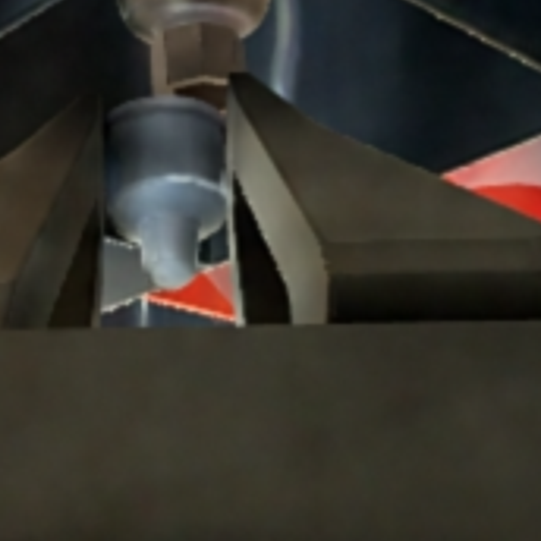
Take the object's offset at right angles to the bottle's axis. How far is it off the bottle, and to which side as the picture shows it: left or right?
5 mm to the left

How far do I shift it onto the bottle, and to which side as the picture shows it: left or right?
5 mm to the right

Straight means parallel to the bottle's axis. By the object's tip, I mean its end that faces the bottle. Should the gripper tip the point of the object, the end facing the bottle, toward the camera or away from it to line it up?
Toward the camera

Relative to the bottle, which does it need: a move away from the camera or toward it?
away

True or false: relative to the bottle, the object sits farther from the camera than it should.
False

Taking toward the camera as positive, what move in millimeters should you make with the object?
-3 mm
